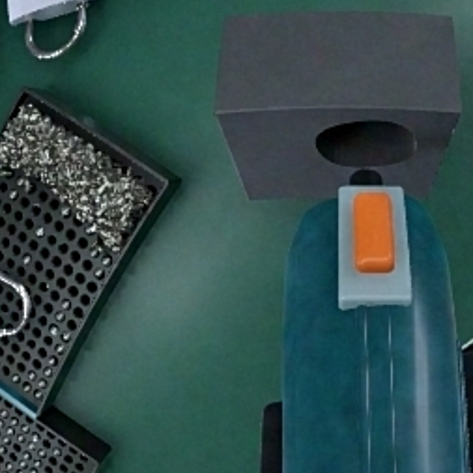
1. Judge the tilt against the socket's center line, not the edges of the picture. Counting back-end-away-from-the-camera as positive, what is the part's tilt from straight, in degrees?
-20 degrees
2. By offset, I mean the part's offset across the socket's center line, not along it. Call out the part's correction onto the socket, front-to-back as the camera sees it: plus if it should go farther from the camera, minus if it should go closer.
-1.7 mm
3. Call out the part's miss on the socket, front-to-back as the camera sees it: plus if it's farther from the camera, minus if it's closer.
+1.7 mm
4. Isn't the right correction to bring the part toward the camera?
Yes
